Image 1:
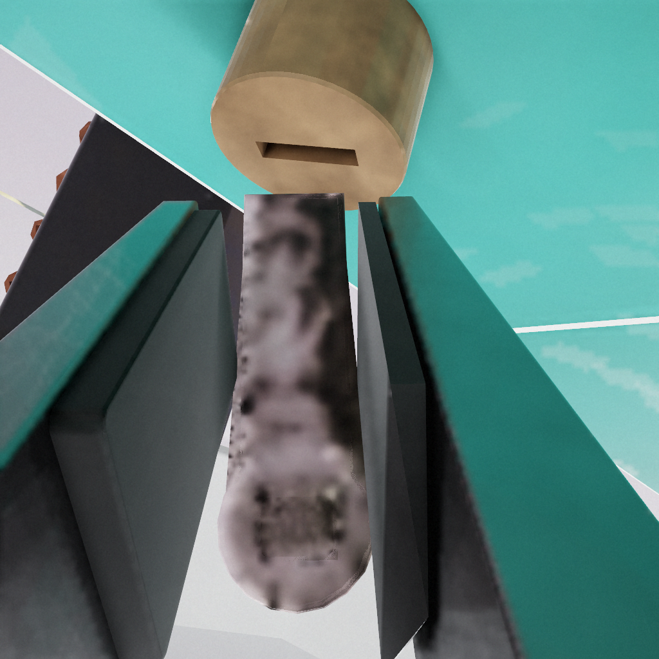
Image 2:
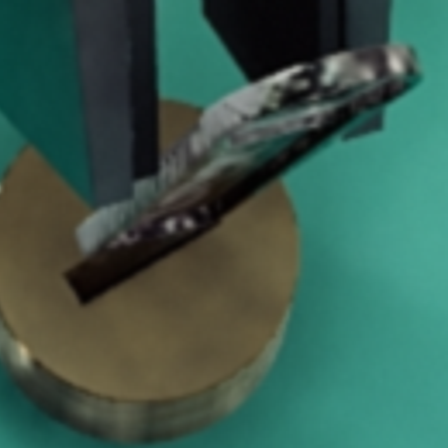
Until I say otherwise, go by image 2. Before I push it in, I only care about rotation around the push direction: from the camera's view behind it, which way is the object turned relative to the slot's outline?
Clockwise
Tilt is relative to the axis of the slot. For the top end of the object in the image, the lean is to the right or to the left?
right
